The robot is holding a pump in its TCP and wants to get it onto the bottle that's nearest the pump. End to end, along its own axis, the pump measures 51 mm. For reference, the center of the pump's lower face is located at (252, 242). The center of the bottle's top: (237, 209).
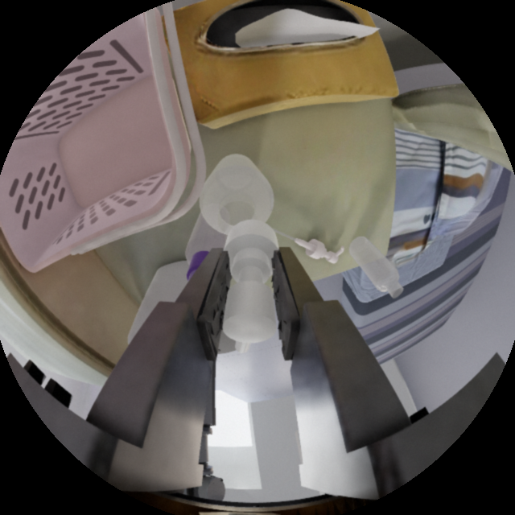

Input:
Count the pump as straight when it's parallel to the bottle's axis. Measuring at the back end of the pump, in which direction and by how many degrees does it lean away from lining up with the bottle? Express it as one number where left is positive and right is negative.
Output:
+7°

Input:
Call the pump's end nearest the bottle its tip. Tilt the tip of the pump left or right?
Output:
Left

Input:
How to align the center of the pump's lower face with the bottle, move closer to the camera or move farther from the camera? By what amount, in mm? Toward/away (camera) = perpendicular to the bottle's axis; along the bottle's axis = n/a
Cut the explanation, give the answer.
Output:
closer, 12 mm

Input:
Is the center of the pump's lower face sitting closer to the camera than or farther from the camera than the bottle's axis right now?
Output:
farther

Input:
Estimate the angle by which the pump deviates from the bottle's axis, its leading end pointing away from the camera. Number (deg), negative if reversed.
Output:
0
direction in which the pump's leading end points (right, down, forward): [0.00, -0.59, 0.81]
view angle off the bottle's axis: 21 degrees
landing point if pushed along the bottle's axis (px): (249, 227)
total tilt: 7 degrees
